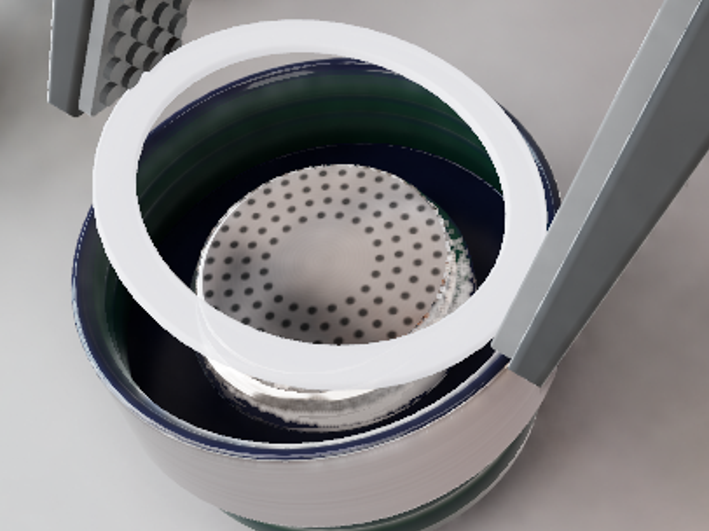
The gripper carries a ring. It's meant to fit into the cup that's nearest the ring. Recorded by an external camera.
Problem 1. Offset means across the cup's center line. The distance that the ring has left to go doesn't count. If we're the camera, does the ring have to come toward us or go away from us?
away from us
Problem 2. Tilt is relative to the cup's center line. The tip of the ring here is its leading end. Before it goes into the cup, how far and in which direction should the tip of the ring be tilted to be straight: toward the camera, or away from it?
6° toward the camera
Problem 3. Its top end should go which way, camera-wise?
Away from the camera.
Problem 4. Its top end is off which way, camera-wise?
Toward the camera.
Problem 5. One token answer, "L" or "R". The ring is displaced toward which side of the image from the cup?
R
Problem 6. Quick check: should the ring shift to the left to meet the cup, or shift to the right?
It should shift to the left.
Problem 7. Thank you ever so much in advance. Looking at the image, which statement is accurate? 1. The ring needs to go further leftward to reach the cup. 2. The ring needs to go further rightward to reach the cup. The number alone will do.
1
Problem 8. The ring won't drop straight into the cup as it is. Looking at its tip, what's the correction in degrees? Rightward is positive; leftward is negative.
+17°
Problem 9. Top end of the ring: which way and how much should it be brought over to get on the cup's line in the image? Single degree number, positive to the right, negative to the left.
-17°
